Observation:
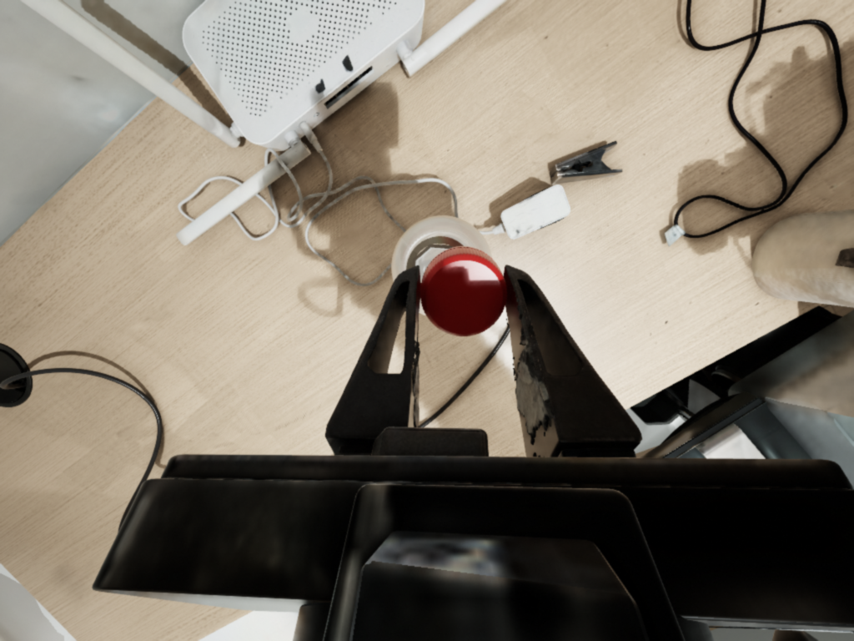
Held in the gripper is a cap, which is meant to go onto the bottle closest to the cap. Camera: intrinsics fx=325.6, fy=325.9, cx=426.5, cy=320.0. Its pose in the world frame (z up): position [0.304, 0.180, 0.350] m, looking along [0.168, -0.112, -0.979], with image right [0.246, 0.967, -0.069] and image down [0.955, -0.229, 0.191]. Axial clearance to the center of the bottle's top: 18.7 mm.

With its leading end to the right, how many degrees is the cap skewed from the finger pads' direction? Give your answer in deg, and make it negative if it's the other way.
1
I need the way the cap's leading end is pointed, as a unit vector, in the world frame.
[-0.16, 0.03, -0.99]
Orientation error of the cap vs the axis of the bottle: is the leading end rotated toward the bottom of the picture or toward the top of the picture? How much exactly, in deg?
up, 9°
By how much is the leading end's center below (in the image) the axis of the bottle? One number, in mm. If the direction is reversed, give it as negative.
4
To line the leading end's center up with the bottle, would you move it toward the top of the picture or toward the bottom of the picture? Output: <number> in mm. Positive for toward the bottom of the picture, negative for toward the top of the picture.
-4
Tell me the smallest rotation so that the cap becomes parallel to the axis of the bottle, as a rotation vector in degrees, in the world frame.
[-1, -9, 0]
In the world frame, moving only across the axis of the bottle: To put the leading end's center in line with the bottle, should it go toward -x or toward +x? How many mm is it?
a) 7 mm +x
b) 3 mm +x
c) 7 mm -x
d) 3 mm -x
c
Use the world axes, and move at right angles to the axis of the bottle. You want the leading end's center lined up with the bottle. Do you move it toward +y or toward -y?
-y
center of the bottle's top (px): (438,272)
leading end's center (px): (461,286)
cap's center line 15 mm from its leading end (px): (463,297)
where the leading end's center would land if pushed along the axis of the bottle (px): (460,282)
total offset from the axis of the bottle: 11 mm
